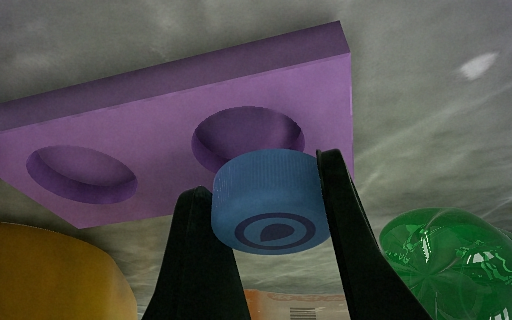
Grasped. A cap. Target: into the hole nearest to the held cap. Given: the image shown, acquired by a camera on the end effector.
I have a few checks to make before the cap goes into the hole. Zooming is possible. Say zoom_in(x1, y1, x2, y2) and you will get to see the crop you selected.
zoom_in(130, 40, 410, 320)
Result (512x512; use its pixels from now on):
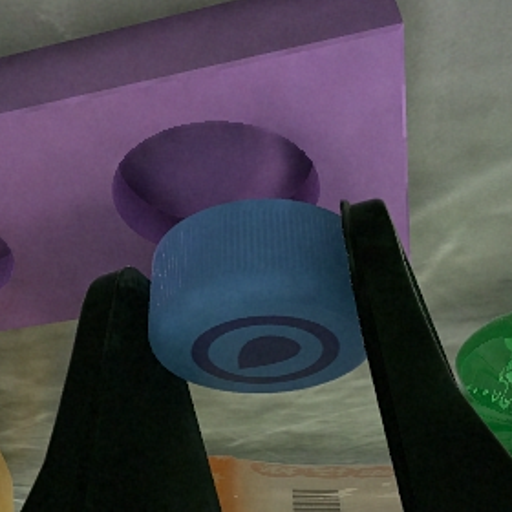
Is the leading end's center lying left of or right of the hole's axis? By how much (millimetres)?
right, 6.6 mm
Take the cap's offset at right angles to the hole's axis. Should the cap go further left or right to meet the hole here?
left
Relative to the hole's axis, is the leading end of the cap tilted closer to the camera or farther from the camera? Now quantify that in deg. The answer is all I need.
farther, 1°
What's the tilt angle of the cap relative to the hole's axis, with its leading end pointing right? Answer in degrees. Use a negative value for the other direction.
+1
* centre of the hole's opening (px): (216, 197)
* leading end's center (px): (260, 269)
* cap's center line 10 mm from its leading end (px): (263, 326)
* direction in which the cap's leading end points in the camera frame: [-0.01, -0.78, 0.63]
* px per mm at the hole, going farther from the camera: 3.8
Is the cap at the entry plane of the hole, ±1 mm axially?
no
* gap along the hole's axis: 14.9 mm
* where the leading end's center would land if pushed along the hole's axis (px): (255, 194)
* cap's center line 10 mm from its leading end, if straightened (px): (264, 327)
